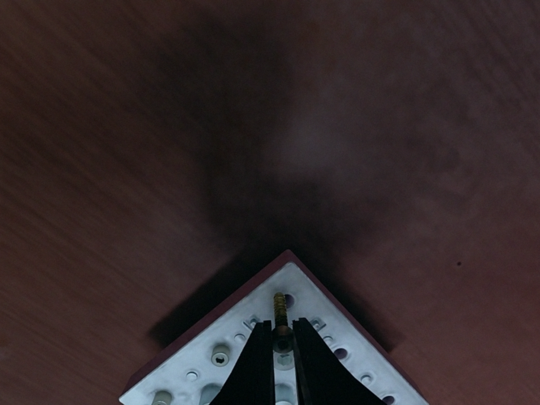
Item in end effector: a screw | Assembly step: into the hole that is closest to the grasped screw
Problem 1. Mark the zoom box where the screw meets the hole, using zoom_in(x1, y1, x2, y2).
zoom_in(230, 260, 330, 360)
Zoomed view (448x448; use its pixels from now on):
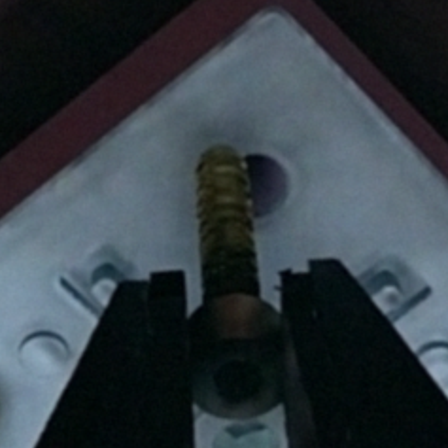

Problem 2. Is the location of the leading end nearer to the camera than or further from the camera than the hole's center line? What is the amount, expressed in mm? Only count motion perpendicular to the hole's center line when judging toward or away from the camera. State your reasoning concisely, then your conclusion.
Leading end at (219, 159), hole at (253, 185)
Gap along the axis ≈ 1.9 mm
Pushed straight in, it lands at (218, 147)
Its miss has a component of 42.6 px nearer to the camera
Scale that way ≈ 8.93 px/mm
Offset = 42.6 / 8.93 = 4.8 mm
So: Nearer, 4.8 mm

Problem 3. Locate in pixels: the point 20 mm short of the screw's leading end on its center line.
(234, 331)

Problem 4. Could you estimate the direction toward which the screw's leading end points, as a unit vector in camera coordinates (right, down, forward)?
[-0.02, -0.33, 0.94]

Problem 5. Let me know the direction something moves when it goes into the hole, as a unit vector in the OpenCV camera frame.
[-0.03, -0.27, 0.96]

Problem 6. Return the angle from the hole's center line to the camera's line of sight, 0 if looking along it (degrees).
37°

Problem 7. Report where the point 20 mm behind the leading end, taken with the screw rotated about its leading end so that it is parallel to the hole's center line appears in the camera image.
(237, 316)
